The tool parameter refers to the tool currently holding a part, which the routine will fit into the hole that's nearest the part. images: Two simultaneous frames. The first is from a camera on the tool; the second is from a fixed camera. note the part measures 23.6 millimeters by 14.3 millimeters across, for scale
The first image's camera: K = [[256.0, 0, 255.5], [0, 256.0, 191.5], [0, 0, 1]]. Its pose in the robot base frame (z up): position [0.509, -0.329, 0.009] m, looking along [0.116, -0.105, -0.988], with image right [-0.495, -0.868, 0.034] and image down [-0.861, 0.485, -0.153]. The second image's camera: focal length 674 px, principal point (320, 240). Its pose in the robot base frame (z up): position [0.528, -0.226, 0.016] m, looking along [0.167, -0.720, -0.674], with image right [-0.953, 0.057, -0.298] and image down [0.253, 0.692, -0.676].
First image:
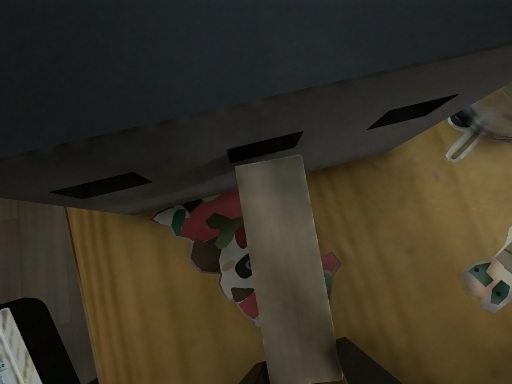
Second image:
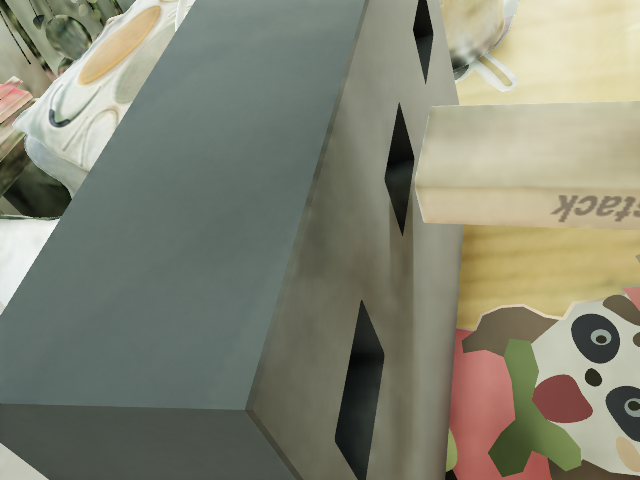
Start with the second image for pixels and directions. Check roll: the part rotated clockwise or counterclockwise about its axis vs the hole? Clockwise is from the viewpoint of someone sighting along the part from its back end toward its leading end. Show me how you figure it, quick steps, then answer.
Across its leading end, its midline runs from (418, 205) to (434, 126)
Matched to the hole, that would run from (417, 200) to (435, 131)
So it's rolled about 8° counterclockwise
=> counterclockwise
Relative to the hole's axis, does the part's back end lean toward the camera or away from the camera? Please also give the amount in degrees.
1 degree toward
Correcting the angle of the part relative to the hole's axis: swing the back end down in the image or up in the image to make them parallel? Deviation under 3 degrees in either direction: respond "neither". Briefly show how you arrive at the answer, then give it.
Leading end at (426, 164)
30 mm back along its center line: (565, 164)
If it were straight, that would be at (565, 149)
The difference has a component of 15.1 px down in the image
At about 4.69 px/mm, that's 15.1 / 4.69 = 3.2 mm
Its back end leans asin(3.2 / 30) = 6° that way, so its leading end points up in the image
=> up
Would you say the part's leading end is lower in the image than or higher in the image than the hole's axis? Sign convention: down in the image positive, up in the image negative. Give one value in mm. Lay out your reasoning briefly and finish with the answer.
Leading end at (426, 164), hole at (400, 167)
Gap along the axis ≈ 6.1 mm
Pushed straight in, it lands at (400, 166)
Its miss has a component of 1.0 px up in the image
Scale that way ≈ 4.31 px/mm
Offset = 1.0 / 4.31 = 0.2 mm
=> -0.2
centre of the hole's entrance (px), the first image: (264, 148)
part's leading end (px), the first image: (268, 163)
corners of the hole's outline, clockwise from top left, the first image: (226, 149), (304, 130), (294, 147), (230, 163)
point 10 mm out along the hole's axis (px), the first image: (271, 173)
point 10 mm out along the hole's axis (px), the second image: (443, 163)
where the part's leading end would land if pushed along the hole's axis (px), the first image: (264, 148)
